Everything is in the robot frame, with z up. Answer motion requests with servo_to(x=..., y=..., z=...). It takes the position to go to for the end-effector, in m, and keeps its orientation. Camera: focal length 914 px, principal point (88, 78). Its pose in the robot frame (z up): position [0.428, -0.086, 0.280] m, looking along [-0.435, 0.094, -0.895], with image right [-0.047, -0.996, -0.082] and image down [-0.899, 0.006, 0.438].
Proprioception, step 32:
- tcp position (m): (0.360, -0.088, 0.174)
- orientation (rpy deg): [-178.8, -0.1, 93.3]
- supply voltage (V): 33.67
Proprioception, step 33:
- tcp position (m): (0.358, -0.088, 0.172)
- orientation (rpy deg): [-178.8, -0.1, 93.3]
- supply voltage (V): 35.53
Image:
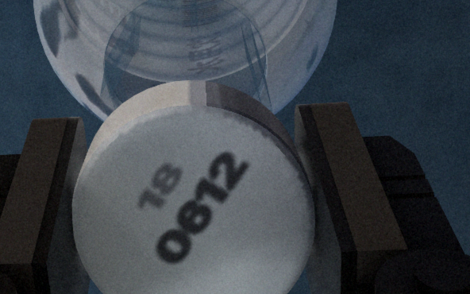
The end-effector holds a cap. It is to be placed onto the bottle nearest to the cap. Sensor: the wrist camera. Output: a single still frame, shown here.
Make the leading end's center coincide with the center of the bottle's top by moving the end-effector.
servo_to(x=0.365, y=-0.087, z=0.162)

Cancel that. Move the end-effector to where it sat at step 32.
servo_to(x=0.360, y=-0.088, z=0.174)
